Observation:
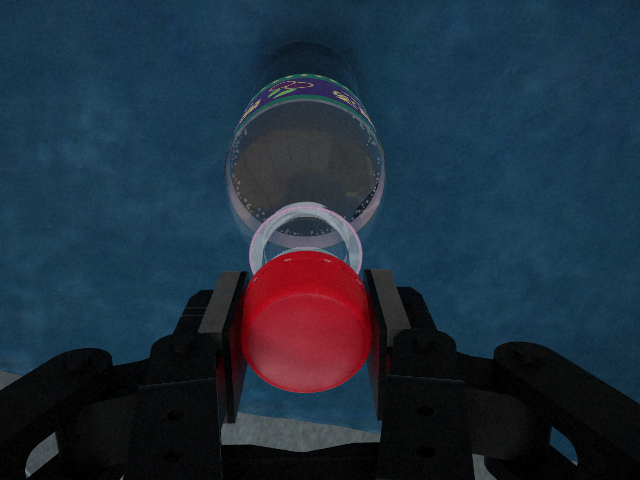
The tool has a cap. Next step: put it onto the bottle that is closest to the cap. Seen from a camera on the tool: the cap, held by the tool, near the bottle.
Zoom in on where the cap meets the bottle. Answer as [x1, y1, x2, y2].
[180, 160, 410, 390]
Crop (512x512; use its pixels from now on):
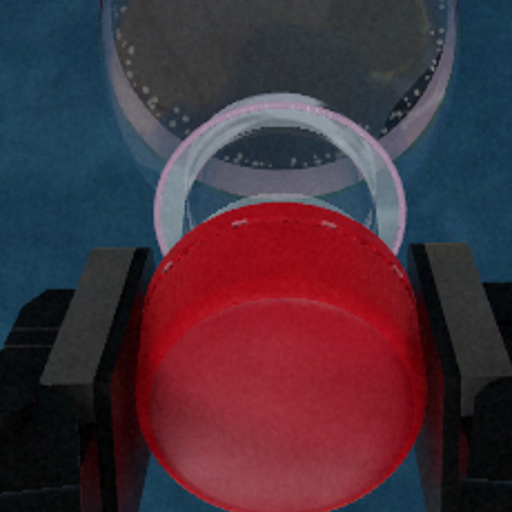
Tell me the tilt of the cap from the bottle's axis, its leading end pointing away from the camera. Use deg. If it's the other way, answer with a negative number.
1
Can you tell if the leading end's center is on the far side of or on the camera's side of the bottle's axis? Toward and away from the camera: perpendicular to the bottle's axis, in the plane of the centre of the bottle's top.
camera's side
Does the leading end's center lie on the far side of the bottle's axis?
no
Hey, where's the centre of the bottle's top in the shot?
(280, 283)
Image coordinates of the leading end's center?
(280, 322)
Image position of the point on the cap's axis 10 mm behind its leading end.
(281, 373)
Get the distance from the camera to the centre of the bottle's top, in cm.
16.3 cm
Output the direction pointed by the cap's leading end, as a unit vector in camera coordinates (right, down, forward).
[-0.03, -0.44, 0.90]
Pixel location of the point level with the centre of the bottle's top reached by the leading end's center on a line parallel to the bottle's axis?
(280, 270)
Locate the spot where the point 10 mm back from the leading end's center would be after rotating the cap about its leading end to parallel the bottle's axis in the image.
(279, 374)
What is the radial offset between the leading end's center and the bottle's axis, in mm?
1.8
